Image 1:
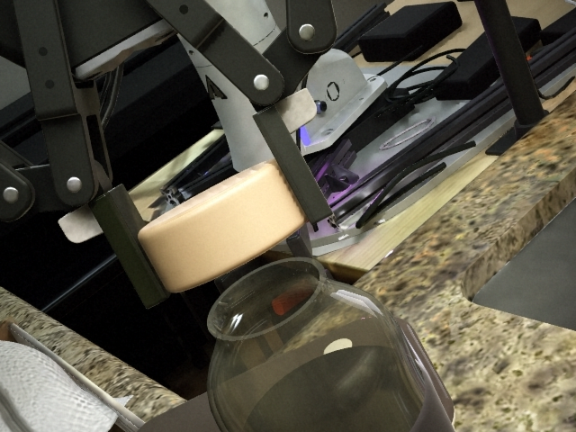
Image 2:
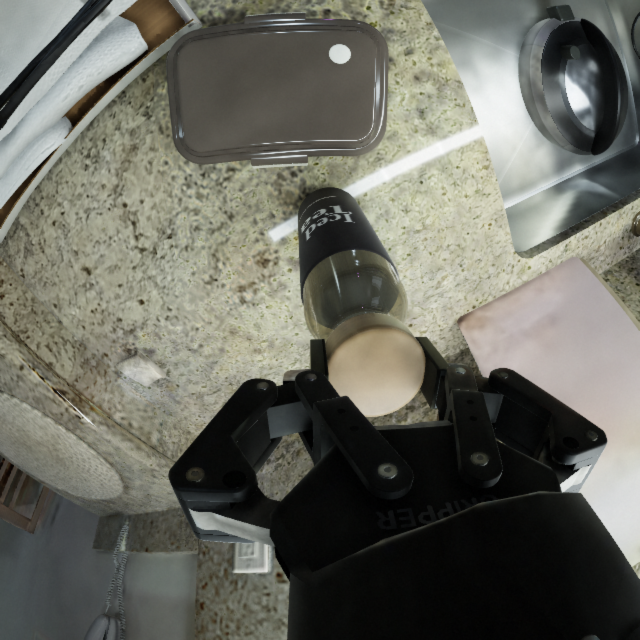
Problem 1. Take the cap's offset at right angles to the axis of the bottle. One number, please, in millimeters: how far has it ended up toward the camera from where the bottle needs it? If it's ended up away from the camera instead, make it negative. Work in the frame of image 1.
-3 mm

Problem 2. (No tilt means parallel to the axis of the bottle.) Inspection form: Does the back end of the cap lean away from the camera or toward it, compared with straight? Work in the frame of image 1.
The back end leans 17.0° away from the camera.

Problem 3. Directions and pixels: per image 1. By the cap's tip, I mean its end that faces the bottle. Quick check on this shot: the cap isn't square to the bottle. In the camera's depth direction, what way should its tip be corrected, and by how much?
Away from the camera, 17.0°
